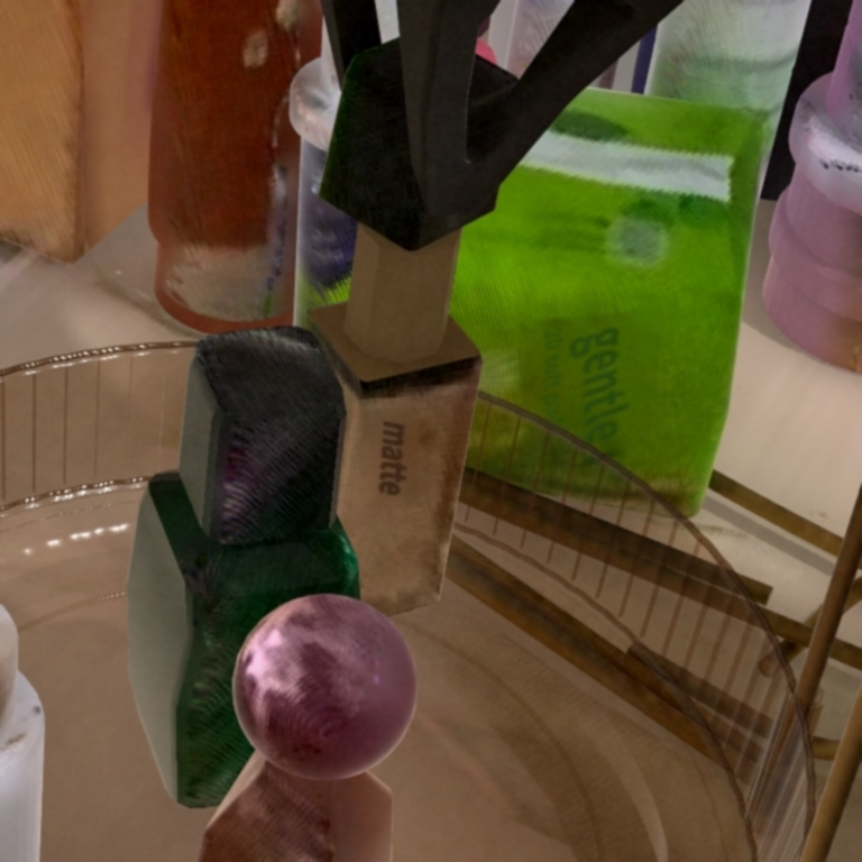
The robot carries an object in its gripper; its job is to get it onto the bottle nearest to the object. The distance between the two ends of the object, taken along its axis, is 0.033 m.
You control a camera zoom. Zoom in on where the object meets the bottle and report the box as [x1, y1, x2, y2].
[270, 60, 580, 370]
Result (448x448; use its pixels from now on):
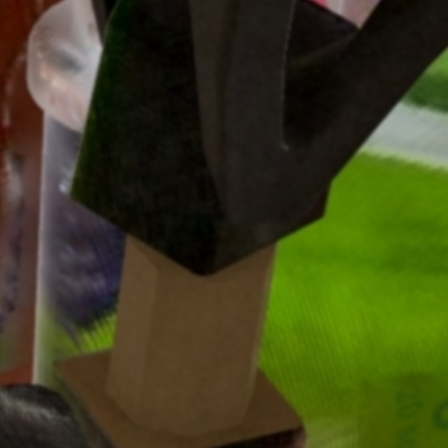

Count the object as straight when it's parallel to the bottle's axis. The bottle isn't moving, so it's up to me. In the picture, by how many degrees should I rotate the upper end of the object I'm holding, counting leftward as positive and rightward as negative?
3°

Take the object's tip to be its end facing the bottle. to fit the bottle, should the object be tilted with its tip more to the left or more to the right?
right

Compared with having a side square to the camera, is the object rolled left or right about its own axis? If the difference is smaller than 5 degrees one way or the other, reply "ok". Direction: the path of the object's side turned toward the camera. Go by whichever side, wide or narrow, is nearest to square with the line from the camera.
left
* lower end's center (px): x=197, y=204
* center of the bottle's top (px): x=203, y=237
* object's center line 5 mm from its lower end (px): x=204, y=176
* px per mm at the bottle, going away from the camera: 3.7
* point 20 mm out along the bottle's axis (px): x=219, y=127
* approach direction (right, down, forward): [-0.13, 0.76, 0.63]
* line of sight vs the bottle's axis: 55 degrees
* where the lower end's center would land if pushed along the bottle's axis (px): x=193, y=232
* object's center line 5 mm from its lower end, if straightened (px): x=201, y=177
